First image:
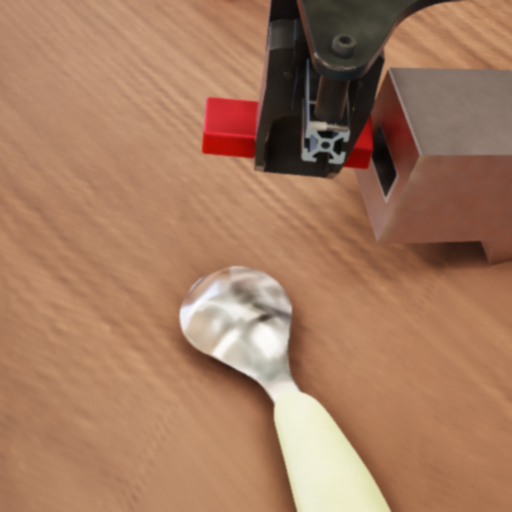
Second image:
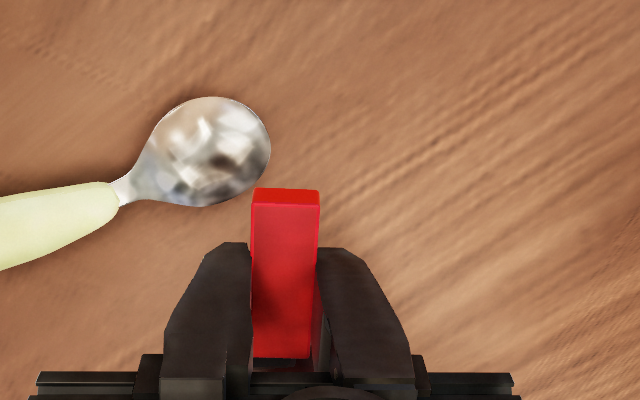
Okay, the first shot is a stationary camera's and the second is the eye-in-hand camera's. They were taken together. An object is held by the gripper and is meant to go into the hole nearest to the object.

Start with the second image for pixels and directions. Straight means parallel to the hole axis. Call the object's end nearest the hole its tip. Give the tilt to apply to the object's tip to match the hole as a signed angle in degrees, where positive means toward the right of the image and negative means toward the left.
+15°
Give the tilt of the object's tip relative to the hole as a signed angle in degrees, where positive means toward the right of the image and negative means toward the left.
-15°
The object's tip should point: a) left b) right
b
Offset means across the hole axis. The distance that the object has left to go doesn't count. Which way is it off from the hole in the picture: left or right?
Right
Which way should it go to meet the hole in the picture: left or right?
Left
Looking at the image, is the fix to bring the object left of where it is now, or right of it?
The fix is to bring it left.
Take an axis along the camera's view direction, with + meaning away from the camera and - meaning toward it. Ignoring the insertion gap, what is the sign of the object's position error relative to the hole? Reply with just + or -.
-
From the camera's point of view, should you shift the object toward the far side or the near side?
The far side
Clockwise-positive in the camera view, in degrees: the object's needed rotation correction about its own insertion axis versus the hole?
4°
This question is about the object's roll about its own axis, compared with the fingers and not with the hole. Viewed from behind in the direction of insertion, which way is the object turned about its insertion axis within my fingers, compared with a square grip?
Clockwise
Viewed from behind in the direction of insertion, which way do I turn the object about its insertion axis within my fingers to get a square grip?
Anticlockwise
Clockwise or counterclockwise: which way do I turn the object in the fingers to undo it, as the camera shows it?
counterclockwise
